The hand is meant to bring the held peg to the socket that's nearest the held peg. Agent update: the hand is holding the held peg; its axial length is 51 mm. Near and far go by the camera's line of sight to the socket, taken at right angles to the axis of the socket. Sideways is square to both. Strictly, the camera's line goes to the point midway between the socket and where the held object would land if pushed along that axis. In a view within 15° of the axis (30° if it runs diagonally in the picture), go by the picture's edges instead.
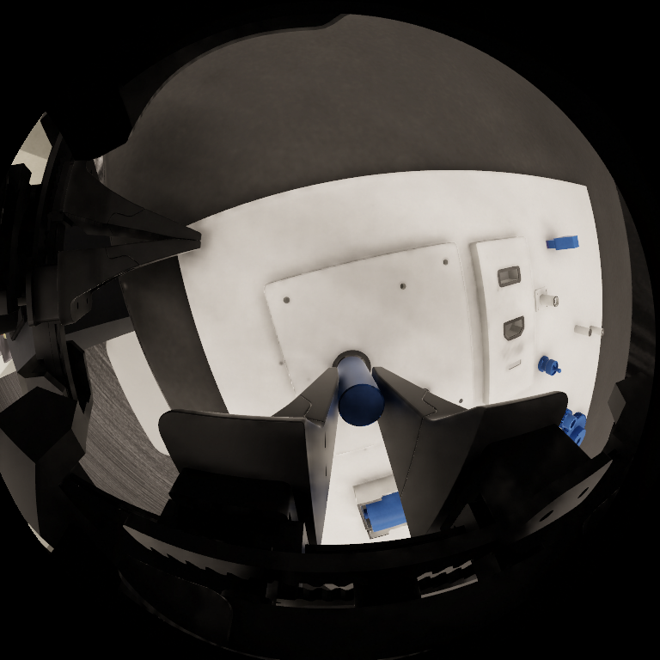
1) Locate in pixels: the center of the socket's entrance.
[351, 369]
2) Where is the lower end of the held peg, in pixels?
[351, 370]
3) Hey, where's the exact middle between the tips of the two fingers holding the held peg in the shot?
[351, 378]
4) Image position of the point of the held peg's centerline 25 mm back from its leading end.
[356, 385]
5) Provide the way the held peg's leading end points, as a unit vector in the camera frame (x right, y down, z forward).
[0.01, -0.09, 1.00]
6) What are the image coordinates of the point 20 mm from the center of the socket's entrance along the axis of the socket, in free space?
[358, 383]
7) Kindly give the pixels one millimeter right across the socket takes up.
1.8
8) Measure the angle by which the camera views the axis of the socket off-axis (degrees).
23
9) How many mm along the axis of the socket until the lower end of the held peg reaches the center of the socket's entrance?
2.2 mm
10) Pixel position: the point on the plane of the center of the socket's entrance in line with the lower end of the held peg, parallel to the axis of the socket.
[351, 369]
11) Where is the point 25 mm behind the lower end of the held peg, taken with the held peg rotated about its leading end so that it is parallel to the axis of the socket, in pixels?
[361, 390]
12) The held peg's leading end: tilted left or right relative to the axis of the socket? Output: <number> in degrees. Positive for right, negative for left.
2
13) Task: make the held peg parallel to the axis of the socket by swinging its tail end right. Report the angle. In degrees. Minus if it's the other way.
2
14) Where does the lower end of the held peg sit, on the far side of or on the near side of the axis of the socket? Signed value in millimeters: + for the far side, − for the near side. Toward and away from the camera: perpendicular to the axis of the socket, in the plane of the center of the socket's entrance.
-0.2
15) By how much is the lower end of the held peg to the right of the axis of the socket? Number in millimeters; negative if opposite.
-0.3
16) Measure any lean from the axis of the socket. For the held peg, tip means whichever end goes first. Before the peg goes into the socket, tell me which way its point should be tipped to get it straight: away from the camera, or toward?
Toward
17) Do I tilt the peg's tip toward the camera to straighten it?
Yes.
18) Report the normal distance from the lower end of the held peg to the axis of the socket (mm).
0.3
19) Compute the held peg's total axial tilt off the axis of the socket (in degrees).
8
